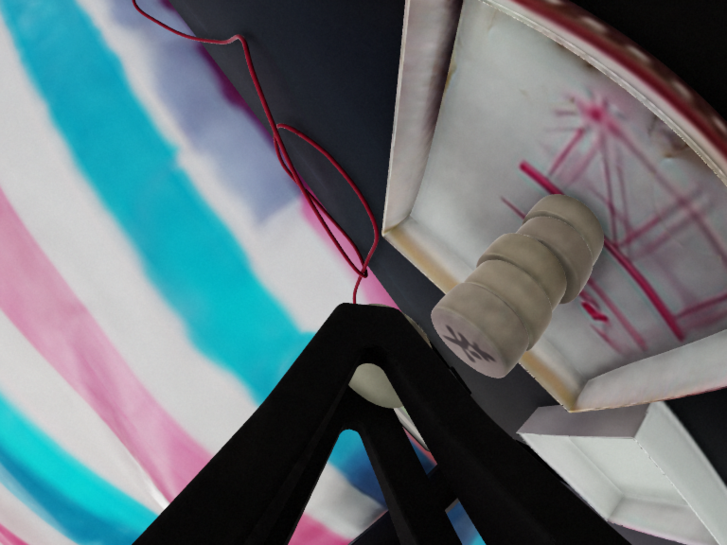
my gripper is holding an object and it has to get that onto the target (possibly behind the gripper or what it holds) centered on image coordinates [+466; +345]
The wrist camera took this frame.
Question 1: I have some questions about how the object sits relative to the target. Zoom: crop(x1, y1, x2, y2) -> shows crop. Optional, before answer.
crop(320, 180, 560, 420)
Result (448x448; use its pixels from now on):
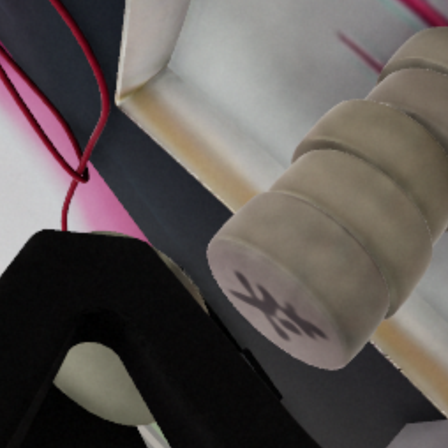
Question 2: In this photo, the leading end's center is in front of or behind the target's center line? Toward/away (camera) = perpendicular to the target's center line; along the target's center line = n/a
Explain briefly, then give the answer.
Leading end at [133, 309], target at [273, 309]
Gap along the axis ≈ 13.2 mm
Pushed straight on, it lands at [196, 246]
Its miss has a component of 7.4 px away from the viewer
Scale that way ≈ 2.31 px/mm
Offset = 7.4 / 2.31 = 3.2 mm
Final answer: Behind
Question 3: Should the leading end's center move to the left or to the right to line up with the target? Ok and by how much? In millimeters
Right, 14.2 mm
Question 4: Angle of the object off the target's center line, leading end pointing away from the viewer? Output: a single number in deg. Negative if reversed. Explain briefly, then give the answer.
If it were straight, the object would be seen about 79° from end-on
It's seen about 51° from end-on
Its tail end leans 79 - 51 = 28° toward the viewer, so its leading end points away from the viewer
Final answer: 28
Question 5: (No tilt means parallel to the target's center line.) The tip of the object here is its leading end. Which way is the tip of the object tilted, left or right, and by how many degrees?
Left, 3 degrees
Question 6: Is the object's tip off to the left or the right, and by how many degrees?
The left, 3°
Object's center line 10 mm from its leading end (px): [91, 351]
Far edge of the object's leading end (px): [101, 351]
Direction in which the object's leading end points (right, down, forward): [0.60, -0.42, 0.68]
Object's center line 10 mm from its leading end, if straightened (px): [82, 358]
